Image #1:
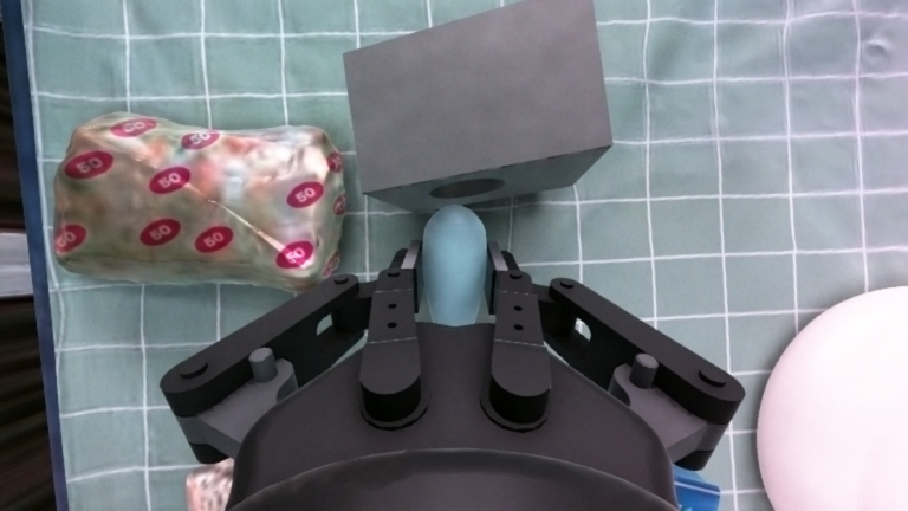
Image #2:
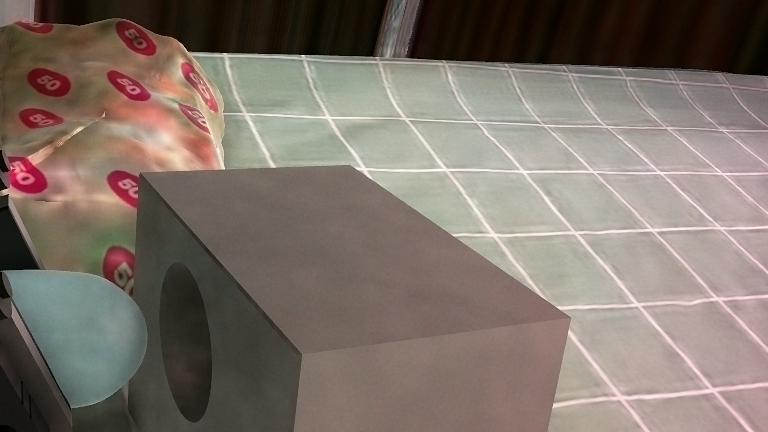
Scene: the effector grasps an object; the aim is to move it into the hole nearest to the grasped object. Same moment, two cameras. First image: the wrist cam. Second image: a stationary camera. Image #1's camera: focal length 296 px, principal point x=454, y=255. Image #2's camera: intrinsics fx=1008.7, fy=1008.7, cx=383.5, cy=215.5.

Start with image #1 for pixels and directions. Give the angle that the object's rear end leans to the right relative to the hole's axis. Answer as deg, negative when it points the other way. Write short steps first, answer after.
Leading end at x=455, y=205
50 mm back along its center line: x=454, y=306
If it were straight, that would be at x=469, y=306
The difference has a component of 15.0 px to the left
At about 2.03 px/mm, that's 15.0 / 2.03 = 7.4 mm
Its rear end leans asin(7.4 / 50) = 9° that way, so its leading end points to the right
Final answer: -9

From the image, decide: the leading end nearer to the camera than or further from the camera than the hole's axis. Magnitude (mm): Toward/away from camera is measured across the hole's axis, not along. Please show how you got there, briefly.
Image #1: leading end at x=455, y=205, hole at x=467, y=189
Image #2: leading end at x=146, y=336, hole at x=183, y=342
Let g be the gap along the axis, d the offset away from image #1's camera, and s the offset to the right in image #1
s ≈ -7.0 mm
In image #1 it looks 6.7 mm out along the axis: 0.98 g + 0.21 d + 0.01 s = 6.7
In image #2 it looks -2.2 mm across the axis (down is positive): 0.8 d + 0.6 s = -2.2
Solving: g = 6.4 mm, d = 2.5 mm
Final answer: 2.5 mm further

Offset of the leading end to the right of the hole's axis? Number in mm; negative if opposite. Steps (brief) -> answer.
Leading end at x=455, y=205, hole at x=467, y=189
Gap along the axis ≈ 6.3 mm
Pushed straight in, it lands at x=453, y=192
Its miss has a component of 14.4 px to the left
Scale that way ≈ 2.05 px/mm
Offset = 14.4 / 2.05 = 7.0 mm
Final answer: -7.0
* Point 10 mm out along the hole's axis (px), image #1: x=470, y=209
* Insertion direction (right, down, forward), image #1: [-0.14, -0.99, 0.00]
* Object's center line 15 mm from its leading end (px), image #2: x=78, y=338
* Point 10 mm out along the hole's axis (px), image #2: x=140, y=347
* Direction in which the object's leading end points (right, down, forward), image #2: [0.93, 0.02, 0.38]
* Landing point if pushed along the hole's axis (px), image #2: x=173, y=333

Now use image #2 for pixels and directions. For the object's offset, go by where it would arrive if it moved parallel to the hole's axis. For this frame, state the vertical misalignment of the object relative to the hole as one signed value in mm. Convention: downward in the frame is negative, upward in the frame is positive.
+2.2 mm

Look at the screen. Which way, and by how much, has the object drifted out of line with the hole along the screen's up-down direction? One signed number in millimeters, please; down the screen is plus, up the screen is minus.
-2.2 mm
